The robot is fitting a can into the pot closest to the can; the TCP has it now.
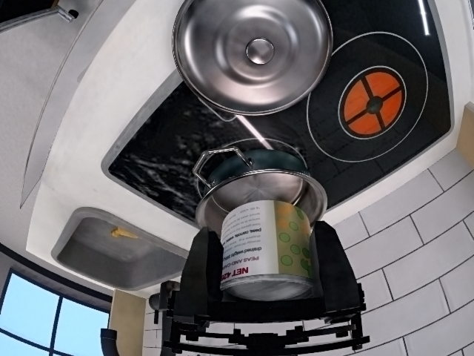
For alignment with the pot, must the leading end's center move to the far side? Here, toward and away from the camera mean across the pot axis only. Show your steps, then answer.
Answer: Leading end at (265, 230), pot at (263, 219)
Gap along the axis ≈ 6.6 mm
Pushed straight in, it lands at (264, 222)
Its miss has a component of 3.7 px to the far side
Scale that way ≈ 0.74 px/mm
Offset = 3.7 / 0.74 = 5.0 mm
Final answer: no
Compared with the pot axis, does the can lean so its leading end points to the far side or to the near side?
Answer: far side
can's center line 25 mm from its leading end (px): (266, 259)
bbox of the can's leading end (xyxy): [222, 199, 308, 252]
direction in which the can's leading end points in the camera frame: [0.05, -0.65, 0.76]
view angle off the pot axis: 56 degrees
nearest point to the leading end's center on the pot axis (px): (264, 226)
